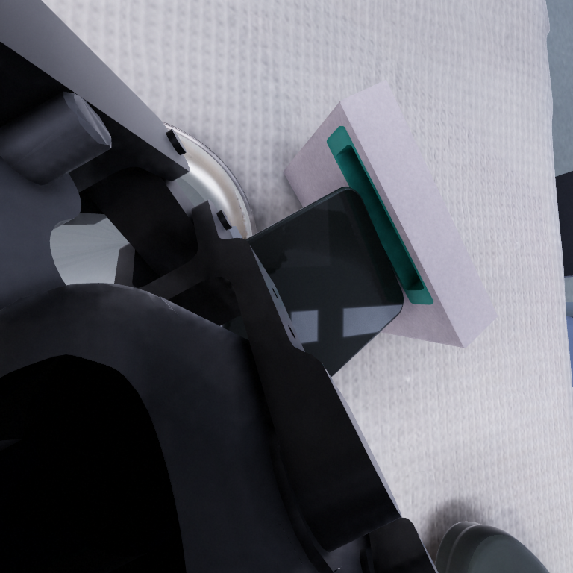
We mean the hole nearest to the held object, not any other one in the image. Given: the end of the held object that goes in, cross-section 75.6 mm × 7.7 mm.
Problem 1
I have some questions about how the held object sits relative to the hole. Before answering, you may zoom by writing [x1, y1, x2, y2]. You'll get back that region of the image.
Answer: [180, 100, 490, 410]
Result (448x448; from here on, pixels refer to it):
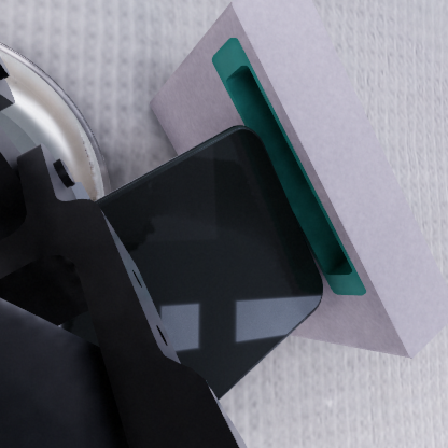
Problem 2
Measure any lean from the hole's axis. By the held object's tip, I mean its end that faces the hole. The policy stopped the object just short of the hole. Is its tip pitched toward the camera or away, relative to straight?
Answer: Its tip is pitched away from the camera.
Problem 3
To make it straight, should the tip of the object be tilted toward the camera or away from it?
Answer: The tip should be tilted 6° toward the camera.
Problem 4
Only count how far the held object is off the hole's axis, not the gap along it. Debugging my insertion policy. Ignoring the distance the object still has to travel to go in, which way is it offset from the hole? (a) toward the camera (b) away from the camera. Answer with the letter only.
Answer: b
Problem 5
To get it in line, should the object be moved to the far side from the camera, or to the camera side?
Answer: To the camera side, 10.3 mm.
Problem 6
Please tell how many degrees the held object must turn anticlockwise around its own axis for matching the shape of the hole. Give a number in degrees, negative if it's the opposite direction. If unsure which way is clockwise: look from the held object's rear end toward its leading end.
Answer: 5
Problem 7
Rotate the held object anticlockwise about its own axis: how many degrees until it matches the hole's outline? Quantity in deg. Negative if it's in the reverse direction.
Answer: 5
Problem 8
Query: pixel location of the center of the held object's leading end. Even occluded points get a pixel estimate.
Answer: (288, 212)
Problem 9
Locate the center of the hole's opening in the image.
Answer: (289, 177)
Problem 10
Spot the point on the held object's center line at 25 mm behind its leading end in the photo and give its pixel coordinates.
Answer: (243, 244)
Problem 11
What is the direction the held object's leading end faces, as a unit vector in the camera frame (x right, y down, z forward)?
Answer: [0.76, -0.51, 0.40]
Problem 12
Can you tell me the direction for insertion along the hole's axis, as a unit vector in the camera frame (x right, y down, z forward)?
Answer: [0.79, -0.53, 0.30]
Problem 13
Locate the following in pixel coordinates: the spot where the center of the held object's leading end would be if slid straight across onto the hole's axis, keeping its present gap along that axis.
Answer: (287, 179)
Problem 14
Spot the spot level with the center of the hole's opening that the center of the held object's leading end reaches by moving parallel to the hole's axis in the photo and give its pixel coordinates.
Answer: (290, 210)
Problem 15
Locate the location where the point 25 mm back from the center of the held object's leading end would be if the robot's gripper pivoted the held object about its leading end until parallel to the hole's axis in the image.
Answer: (239, 246)
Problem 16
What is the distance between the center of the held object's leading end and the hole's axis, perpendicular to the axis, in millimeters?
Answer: 14.5 mm
